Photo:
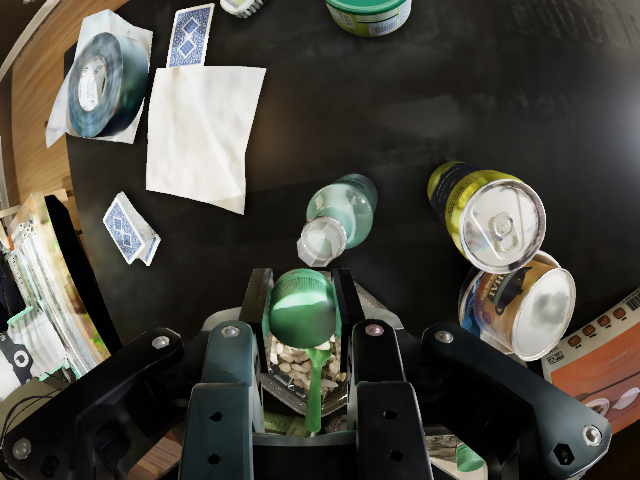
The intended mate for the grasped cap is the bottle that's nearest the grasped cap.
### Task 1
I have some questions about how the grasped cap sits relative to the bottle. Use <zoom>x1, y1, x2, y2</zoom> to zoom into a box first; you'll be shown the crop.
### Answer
<zoom>250, 190, 410, 350</zoom>
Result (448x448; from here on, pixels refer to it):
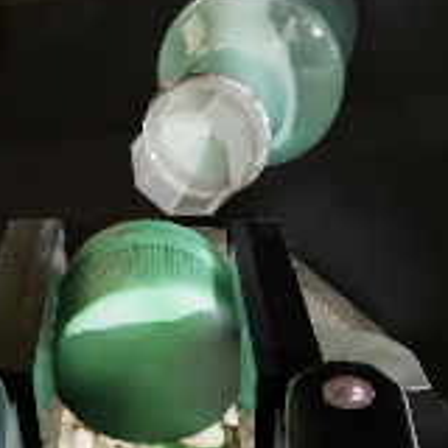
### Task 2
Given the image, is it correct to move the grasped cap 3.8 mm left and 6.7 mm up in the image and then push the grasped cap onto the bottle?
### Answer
Not yet. Tilt the grasped cap's tail end 16° left, pivoting on its leading end. Then make that move, and guide it straight on.
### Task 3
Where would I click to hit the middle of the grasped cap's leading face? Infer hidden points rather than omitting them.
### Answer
(148, 296)
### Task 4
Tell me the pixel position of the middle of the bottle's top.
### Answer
(184, 166)
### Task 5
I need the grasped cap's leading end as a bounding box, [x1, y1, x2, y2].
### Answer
[62, 219, 234, 365]
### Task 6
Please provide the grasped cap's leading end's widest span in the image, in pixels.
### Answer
172 px
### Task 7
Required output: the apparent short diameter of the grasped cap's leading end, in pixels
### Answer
147 px
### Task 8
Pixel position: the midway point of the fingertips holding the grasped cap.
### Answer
(147, 275)
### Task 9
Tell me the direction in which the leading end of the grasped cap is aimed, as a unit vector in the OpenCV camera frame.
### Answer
[-0.05, -0.34, 0.94]
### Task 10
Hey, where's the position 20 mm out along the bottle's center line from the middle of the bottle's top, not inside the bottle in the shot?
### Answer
(153, 208)
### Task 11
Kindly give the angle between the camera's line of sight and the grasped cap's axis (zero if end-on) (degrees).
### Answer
31°
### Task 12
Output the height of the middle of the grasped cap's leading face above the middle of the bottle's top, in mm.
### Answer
35.9 mm
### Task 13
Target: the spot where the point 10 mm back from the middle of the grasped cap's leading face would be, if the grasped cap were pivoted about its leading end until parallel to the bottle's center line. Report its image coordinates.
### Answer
(126, 332)
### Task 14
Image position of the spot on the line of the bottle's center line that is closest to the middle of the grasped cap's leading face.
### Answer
(121, 251)
